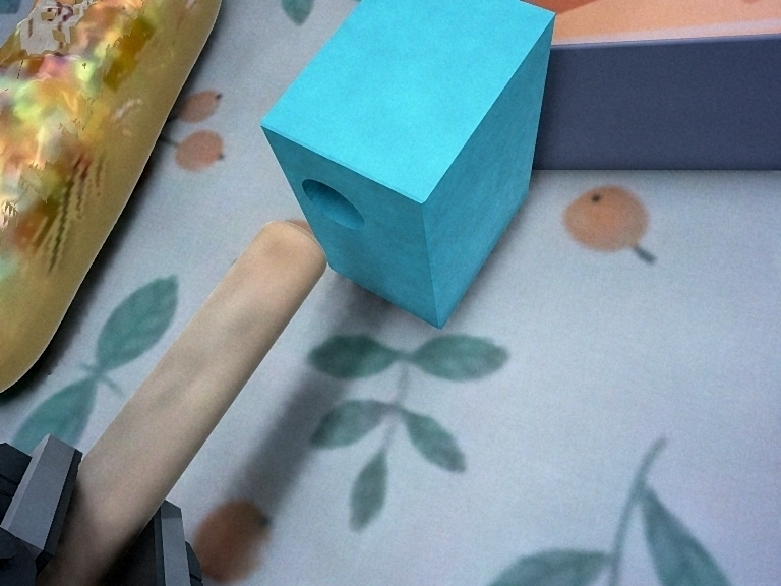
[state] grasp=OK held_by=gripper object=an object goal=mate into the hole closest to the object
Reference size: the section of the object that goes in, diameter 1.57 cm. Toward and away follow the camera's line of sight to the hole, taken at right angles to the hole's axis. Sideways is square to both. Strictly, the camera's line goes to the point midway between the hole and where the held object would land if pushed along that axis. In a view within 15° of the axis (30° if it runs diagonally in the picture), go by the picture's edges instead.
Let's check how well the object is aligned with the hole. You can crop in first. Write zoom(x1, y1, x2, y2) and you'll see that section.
zoom(140, 0, 590, 450)
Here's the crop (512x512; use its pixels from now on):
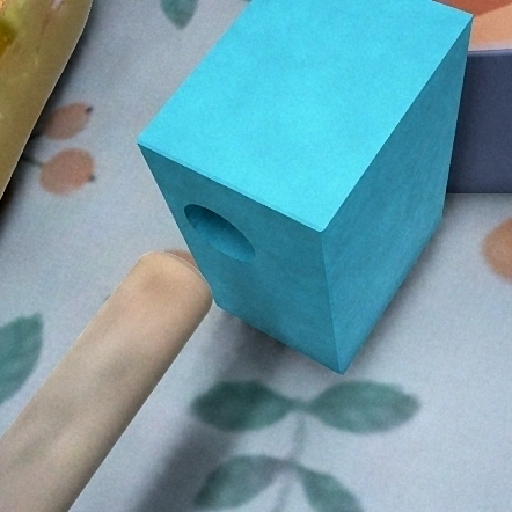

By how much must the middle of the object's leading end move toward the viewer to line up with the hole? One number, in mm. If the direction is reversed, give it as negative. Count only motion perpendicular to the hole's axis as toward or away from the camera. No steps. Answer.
-8

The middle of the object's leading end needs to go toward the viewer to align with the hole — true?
no

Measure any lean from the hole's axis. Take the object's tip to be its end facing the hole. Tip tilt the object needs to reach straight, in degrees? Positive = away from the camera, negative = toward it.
-4°

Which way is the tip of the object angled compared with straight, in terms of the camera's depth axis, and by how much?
Away from the camera, 4°
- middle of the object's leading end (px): (187, 267)
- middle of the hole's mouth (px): (219, 234)
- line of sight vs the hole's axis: 71°
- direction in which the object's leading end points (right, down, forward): [0.51, -0.79, 0.33]
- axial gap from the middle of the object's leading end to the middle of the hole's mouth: 12 mm
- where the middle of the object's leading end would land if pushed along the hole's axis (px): (224, 218)
